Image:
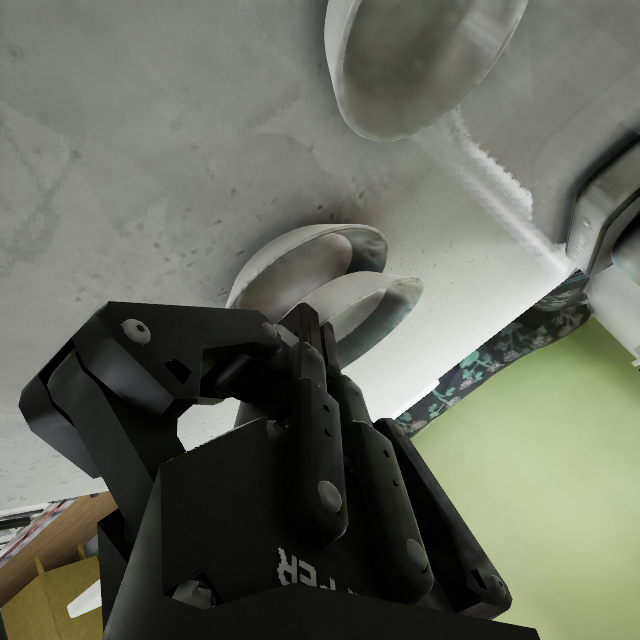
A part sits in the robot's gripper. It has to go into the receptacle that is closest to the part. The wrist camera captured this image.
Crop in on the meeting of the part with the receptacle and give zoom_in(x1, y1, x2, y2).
zoom_in(130, 110, 470, 450)
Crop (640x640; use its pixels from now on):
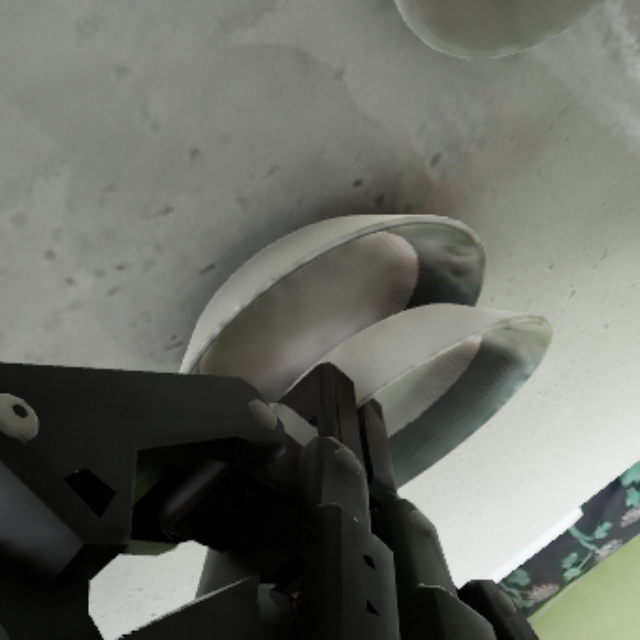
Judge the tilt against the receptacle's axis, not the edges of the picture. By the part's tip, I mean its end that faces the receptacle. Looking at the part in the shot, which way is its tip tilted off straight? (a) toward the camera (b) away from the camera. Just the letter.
a
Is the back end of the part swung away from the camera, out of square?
Yes
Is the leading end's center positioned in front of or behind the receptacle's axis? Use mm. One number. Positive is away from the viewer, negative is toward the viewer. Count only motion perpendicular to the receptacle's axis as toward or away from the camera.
3.8
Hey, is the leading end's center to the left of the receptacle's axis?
no
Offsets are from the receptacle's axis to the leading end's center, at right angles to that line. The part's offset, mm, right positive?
1.2 mm
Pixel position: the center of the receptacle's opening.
[336, 356]
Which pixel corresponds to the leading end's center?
[357, 377]
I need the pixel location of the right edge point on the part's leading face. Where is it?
[451, 309]
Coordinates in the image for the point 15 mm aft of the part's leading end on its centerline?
[391, 425]
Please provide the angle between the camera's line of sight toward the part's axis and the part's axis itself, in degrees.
71
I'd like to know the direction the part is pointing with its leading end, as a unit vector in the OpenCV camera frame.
[-0.55, -0.78, 0.30]
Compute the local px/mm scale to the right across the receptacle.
4.1
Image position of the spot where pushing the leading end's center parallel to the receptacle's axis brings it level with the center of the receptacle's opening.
[344, 359]
